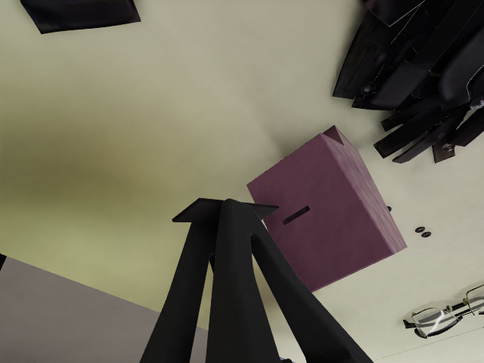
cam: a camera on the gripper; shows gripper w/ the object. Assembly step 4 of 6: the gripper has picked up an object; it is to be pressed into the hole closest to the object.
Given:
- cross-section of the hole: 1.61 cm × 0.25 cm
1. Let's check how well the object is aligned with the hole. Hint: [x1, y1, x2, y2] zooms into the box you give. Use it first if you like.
[180, 120, 340, 280]
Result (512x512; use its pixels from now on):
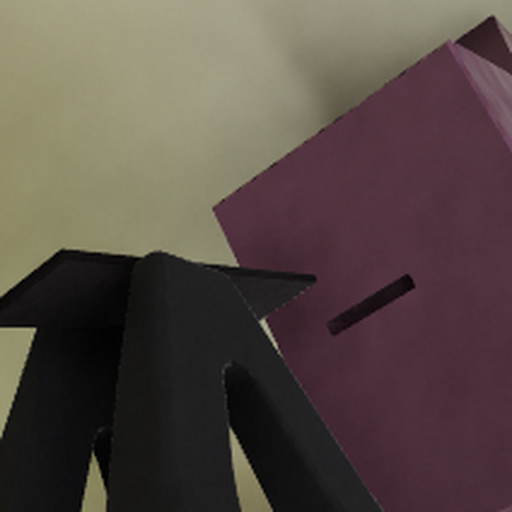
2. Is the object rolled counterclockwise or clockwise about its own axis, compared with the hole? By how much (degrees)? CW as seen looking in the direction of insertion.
counterclockwise, 2 deg
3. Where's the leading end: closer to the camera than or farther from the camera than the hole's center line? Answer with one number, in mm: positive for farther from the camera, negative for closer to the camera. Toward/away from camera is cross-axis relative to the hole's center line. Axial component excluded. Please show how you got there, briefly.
Leading end at (279, 302), hole at (369, 305)
Gap along the axis ≈ 8.6 mm
Pushed straight in, it lands at (305, 303)
Its miss has a component of 64.0 px farther from the camera
Scale that way ≈ 5.78 px/mm
Offset = 64.0 / 5.78 = 11.1 mm
Answer: +11.1
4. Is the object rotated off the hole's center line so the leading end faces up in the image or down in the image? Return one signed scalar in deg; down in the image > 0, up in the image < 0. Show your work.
Leading end at (279, 302)
50 mm back along its center line: (65, 291)
If it were straight, that would be at (67, 301)
The difference has a component of 10.6 px up in the image
At about 8.8 px/mm, that's 10.6 / 8.8 = 1.2 mm
Its rear end leans asin(1.2 / 50) = 1° that way, so its leading end points down in the image
Answer: +1
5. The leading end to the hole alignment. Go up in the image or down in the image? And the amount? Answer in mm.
down, 0.4 mm
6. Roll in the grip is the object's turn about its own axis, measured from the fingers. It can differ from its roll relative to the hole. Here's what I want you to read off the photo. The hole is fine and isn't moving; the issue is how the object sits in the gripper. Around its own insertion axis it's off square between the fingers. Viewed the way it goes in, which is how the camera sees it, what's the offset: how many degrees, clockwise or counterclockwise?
6 degrees counterclockwise
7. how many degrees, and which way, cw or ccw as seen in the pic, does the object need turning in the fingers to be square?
6° cw
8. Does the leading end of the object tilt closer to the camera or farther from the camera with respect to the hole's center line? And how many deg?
0 deg
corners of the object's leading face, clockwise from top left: (241, 323), (315, 273), (319, 281), (245, 331)
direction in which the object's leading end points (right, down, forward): [0.55, 0.11, 0.83]
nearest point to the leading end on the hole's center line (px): (345, 305)
